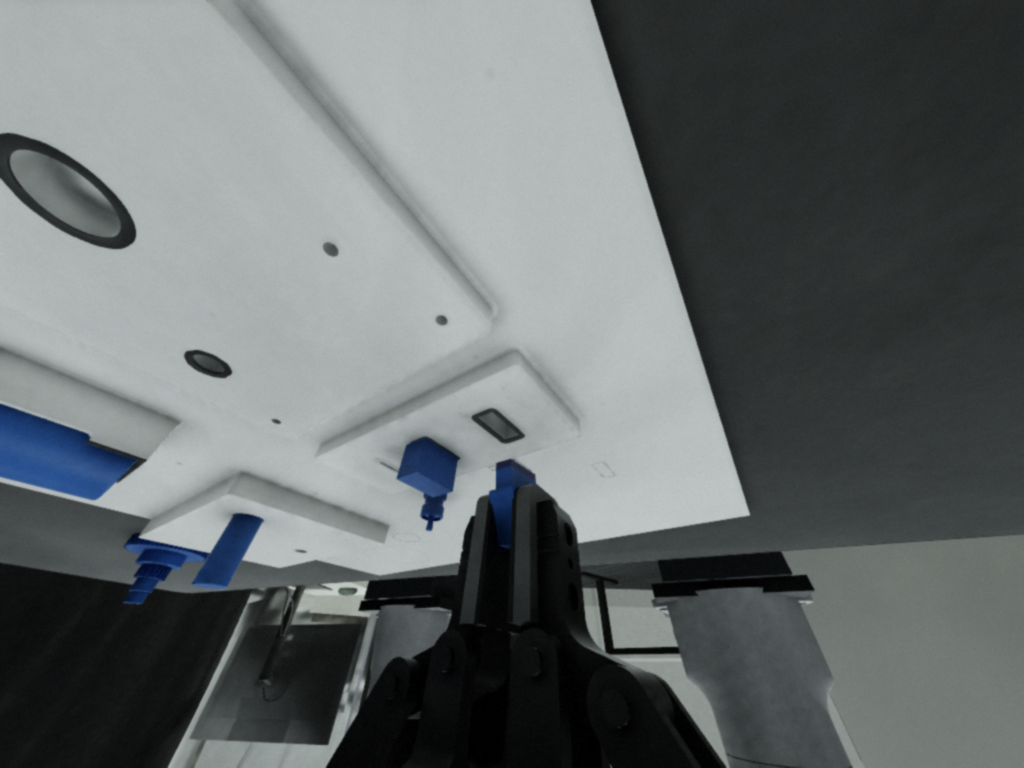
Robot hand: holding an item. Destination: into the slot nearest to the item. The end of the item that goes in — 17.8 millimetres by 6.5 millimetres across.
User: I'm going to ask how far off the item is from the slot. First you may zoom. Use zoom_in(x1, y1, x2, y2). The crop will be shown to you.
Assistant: zoom_in(450, 390, 560, 500)
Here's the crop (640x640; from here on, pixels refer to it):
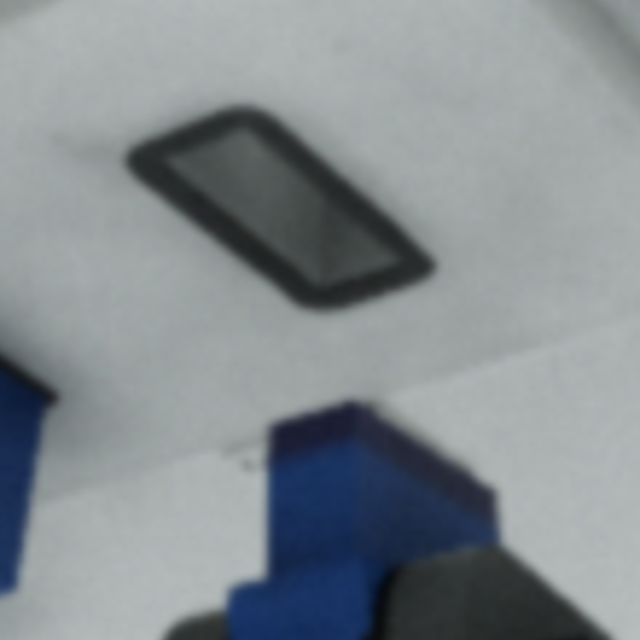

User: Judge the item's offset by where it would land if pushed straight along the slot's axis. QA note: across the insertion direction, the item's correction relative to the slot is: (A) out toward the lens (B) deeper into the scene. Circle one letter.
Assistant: A

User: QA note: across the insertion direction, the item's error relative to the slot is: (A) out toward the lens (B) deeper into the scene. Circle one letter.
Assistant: B

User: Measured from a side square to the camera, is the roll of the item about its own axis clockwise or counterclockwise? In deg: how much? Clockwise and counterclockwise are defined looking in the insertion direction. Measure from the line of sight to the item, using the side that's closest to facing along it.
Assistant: counterclockwise, 32 deg

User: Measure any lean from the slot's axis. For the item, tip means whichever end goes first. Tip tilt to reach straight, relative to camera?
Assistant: 5° away from the camera.

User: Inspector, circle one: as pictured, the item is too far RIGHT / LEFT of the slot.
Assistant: Right

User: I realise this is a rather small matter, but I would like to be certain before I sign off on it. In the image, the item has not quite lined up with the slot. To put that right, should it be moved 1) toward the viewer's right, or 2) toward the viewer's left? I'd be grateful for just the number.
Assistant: 2
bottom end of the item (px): [387, 459]
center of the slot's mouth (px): [286, 216]
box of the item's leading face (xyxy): [267, 399, 498, 512]
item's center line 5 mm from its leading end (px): [389, 535]
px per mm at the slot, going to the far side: 8.3
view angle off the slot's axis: 55 deg
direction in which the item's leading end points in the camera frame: [-0.01, -0.79, 0.61]
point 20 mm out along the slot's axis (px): [270, 486]

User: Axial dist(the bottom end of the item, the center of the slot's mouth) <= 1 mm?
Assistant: no
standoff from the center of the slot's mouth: 1.61 cm
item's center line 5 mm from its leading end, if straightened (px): [386, 532]
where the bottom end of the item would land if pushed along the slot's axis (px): [389, 249]
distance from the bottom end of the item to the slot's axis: 0.82 cm
